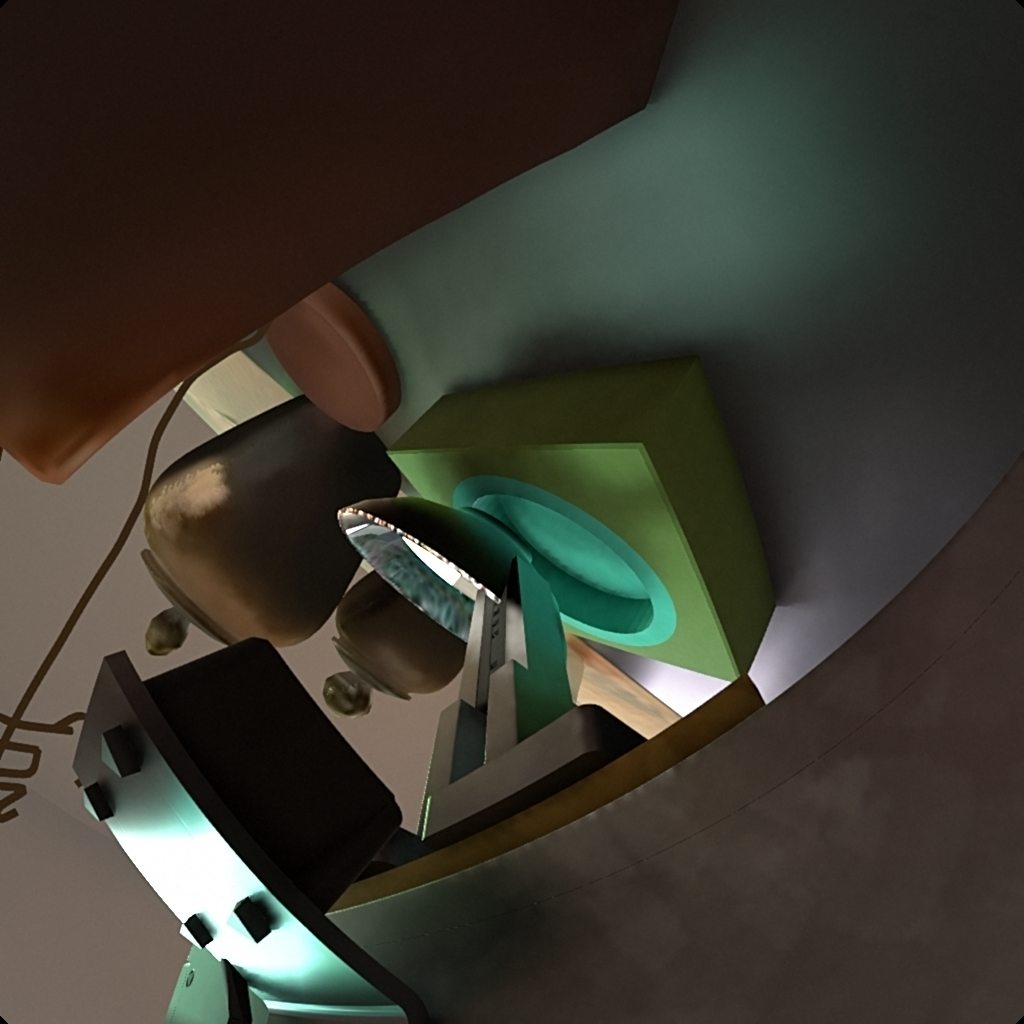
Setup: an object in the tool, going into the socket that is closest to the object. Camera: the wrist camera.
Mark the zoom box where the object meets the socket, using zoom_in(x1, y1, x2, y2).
zoom_in(240, 250, 730, 740)
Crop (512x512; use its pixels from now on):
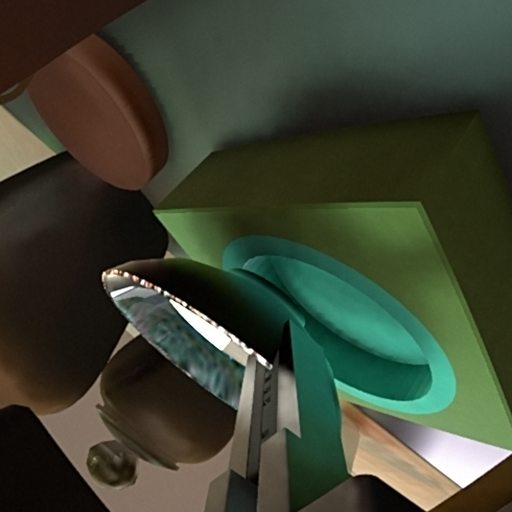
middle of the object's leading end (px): (265, 299)
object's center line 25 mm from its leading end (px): (218, 363)
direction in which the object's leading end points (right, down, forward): [0.54, -0.74, 0.40]
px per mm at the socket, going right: 3.1
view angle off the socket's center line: 68°
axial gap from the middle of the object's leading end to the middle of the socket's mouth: 6 mm
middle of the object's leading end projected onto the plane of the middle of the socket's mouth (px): (276, 285)
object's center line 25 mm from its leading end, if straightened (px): (216, 361)
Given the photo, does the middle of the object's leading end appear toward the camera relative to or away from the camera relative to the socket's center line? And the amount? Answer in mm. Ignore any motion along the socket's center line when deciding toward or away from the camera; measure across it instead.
toward, 6 mm
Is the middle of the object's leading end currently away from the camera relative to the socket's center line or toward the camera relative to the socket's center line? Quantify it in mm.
toward, 6 mm
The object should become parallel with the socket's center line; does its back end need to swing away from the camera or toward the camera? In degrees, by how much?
toward, 1°
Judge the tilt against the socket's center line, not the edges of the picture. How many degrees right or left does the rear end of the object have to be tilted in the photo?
2° left.
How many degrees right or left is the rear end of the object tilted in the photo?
2° right.
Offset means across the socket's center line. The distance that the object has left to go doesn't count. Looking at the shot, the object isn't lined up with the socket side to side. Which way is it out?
Left
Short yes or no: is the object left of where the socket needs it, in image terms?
Yes
